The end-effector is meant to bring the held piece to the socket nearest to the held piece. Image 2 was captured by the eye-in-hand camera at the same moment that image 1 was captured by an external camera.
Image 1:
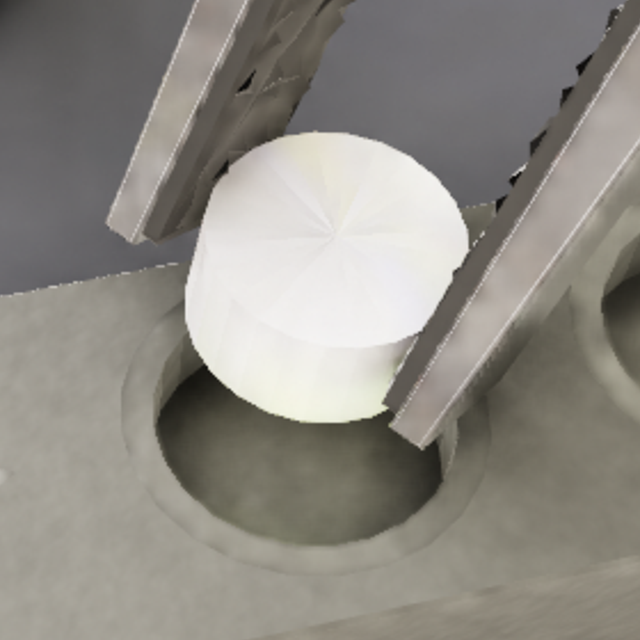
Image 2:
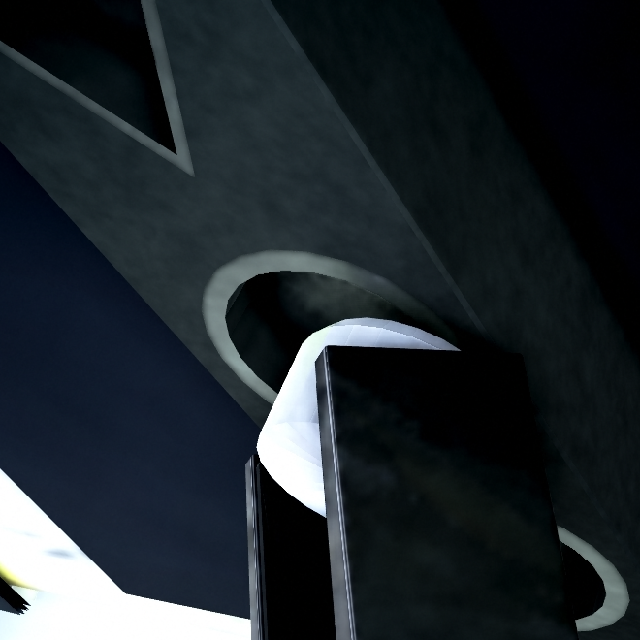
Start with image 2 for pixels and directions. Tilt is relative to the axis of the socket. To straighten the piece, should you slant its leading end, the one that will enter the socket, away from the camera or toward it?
away
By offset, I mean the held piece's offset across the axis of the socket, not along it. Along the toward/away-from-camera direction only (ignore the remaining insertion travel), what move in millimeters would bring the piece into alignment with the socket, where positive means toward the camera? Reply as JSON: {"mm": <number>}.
{"mm": -4.9}
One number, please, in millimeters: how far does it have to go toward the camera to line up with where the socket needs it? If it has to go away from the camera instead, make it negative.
-4.9 mm
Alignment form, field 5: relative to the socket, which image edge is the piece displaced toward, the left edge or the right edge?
Right edge
